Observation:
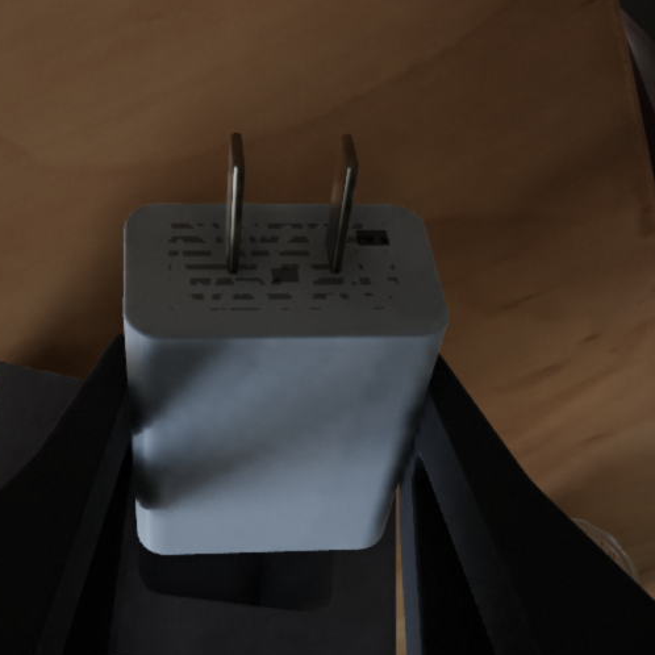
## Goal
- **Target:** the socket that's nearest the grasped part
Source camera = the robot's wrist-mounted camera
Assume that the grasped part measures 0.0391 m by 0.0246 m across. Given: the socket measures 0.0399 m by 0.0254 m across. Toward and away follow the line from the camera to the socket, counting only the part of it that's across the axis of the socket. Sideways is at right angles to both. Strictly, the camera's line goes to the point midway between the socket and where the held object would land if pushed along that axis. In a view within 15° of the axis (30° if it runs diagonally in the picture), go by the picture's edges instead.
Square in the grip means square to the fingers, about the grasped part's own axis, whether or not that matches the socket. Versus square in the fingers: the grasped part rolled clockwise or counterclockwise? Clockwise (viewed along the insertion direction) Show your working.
Across its leading end, its midline runs from (137, 493) to (375, 487)
Square in the fingers, that would run from (137, 484) to (376, 496)
So it's rolled about 5° counterclockwise
Answer: counterclockwise
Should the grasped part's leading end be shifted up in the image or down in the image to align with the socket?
down
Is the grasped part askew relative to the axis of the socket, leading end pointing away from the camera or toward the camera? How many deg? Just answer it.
8° away
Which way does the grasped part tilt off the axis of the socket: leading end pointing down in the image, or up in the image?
down
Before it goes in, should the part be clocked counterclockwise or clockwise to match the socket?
clockwise
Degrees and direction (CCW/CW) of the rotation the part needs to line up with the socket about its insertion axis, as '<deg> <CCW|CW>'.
2 CW
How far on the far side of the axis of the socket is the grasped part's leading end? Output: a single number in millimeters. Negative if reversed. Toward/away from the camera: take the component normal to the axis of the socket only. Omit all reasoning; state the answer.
-7.0
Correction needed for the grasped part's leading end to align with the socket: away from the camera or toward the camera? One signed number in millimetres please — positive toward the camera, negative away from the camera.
-7.0
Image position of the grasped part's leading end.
(257, 490)
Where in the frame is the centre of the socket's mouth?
(241, 537)
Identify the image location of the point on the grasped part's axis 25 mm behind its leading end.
(269, 388)
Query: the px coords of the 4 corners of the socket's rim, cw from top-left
(147, 455), (334, 490), (331, 615), (136, 591)
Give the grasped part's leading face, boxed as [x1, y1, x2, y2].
[137, 430, 387, 558]
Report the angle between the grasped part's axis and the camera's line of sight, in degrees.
36
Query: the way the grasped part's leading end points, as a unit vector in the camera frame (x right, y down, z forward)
[-0.06, 0.60, 0.80]
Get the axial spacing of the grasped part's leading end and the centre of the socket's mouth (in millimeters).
25.8
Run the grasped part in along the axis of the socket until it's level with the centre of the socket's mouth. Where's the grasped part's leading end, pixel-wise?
(197, 523)
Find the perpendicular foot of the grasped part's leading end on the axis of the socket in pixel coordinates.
(306, 507)
